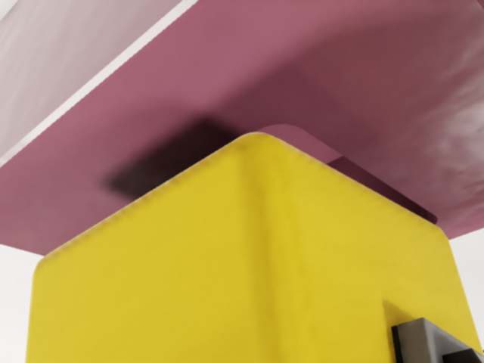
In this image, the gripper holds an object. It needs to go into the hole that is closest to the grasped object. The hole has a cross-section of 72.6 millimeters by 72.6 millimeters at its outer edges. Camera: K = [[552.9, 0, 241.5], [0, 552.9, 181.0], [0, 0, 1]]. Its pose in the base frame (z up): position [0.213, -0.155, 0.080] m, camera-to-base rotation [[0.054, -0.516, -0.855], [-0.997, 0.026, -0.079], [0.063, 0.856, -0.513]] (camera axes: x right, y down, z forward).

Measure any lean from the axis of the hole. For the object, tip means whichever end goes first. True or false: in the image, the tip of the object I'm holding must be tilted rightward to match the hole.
True

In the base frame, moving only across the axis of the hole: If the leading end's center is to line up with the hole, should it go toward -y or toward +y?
-y

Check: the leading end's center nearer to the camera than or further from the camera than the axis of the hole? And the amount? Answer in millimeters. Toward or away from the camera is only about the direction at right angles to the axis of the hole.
22.5 mm nearer

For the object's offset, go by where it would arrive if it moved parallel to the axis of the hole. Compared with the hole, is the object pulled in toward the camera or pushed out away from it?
Pulled in
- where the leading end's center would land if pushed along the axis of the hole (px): (240, 191)

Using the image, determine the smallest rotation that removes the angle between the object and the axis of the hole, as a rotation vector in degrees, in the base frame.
[-2, 2, 0]

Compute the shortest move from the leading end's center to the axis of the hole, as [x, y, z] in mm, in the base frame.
[-21.7, -7.8, 0.0]

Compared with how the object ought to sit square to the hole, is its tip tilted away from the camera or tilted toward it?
Toward it
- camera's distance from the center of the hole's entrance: 15.4 cm

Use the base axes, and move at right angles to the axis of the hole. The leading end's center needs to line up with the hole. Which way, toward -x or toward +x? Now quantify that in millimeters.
21.7 mm -x
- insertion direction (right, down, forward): [-0.06, -0.86, 0.51]
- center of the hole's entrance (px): (264, 230)
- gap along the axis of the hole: 12.2 mm
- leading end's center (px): (243, 237)

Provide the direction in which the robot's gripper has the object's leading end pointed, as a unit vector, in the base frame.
[0.03, 0.04, -1.00]
